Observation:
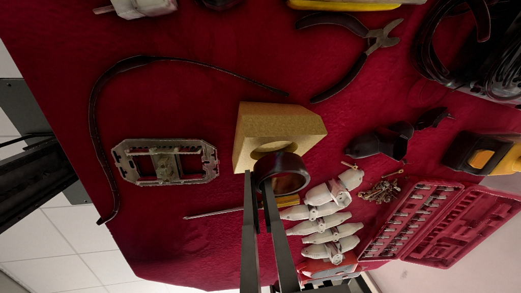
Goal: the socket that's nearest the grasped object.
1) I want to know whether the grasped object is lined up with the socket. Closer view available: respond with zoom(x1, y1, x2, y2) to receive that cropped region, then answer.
zoom(230, 100, 340, 210)
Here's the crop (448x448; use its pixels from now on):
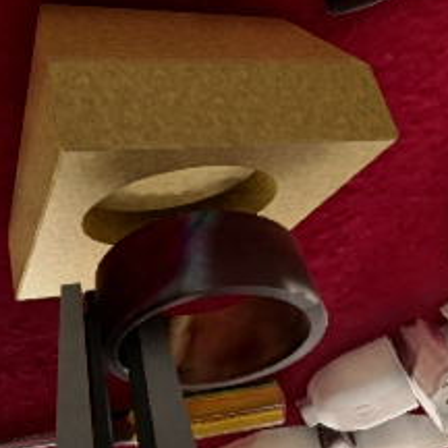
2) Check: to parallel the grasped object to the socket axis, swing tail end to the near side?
no
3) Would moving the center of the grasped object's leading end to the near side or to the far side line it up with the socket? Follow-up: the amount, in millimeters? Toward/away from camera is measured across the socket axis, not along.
far side, 4.7 mm
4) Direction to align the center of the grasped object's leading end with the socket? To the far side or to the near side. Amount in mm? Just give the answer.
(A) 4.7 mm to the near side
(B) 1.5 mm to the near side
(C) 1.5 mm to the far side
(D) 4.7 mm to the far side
D
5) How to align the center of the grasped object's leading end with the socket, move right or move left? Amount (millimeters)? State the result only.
left, 0.6 mm
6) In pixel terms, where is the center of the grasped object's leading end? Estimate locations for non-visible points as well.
x=198, y=272
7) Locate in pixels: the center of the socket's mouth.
x=180, y=211
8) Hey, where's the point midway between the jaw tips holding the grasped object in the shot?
x=109, y=303
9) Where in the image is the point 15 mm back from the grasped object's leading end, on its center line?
x=212, y=335
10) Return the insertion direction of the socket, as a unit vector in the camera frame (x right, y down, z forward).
[-0.18, -0.89, 0.42]
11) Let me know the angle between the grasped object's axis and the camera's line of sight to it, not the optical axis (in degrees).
57 degrees
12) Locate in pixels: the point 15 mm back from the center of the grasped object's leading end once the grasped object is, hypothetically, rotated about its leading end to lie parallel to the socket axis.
x=215, y=342
